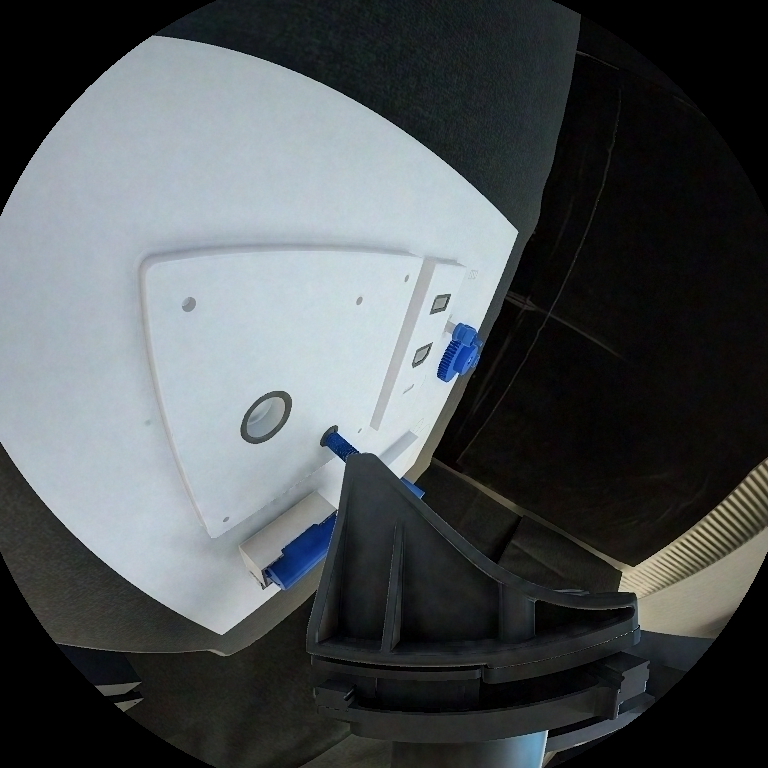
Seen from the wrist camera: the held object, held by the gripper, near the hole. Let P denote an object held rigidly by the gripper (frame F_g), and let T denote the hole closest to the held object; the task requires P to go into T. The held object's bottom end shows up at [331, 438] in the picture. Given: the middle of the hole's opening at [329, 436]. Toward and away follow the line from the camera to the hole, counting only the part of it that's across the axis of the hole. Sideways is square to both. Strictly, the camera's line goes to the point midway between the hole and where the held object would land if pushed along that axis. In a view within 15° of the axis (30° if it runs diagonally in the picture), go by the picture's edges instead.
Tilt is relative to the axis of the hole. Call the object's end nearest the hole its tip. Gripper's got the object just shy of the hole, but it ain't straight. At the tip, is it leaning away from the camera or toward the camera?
Away

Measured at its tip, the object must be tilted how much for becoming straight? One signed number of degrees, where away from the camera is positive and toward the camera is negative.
-11°

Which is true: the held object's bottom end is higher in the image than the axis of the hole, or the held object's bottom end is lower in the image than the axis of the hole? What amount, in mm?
0 mm

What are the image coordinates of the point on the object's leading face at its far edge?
[334, 441]

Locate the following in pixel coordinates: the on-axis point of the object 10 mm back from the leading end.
[344, 450]

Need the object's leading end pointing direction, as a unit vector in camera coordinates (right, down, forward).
[-0.71, -0.45, 0.54]

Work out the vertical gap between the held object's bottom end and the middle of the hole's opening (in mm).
2 mm
